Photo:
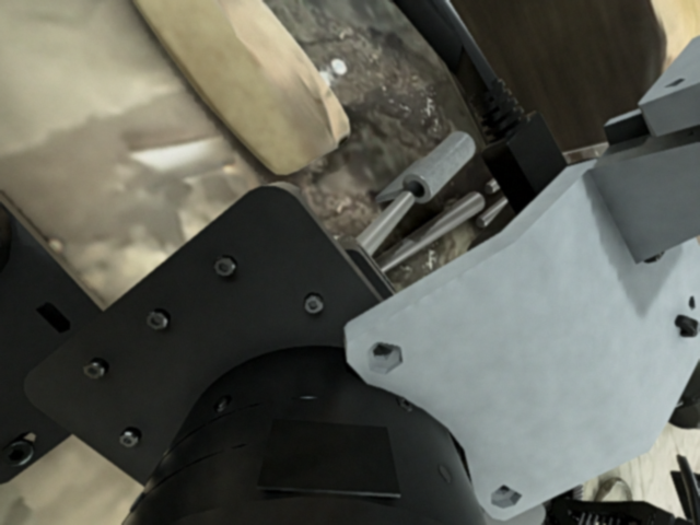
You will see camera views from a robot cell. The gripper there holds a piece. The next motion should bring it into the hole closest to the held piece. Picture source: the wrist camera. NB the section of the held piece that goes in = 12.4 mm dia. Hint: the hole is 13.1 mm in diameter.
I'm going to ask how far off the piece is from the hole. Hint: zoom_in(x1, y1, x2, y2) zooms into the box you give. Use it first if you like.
zoom_in(340, 140, 450, 250)
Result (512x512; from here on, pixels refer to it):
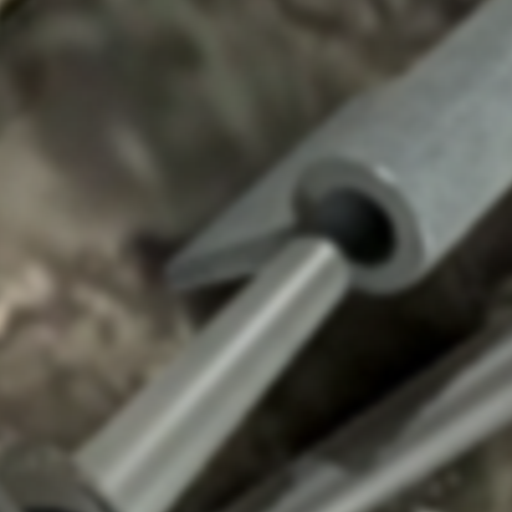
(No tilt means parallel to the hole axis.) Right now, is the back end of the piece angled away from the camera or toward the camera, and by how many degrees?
Toward the camera, 7 degrees
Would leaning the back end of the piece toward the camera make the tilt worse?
Yes
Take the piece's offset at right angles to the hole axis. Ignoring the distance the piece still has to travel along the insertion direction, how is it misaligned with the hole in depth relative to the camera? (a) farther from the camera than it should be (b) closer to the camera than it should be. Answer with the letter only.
a
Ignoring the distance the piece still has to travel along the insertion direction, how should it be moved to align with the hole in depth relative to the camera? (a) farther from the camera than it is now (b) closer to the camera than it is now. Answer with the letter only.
b
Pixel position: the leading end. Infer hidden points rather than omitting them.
(319, 264)
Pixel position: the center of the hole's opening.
(356, 227)
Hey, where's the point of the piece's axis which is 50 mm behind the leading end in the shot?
(124, 479)
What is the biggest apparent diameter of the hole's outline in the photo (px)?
93 px
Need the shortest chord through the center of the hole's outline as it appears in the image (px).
63 px
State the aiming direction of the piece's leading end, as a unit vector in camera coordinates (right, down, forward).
[0.58, -0.65, 0.49]
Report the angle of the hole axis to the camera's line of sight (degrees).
50°
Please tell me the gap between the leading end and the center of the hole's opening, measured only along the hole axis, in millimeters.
5 mm
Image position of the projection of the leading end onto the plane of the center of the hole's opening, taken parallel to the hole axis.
(338, 246)
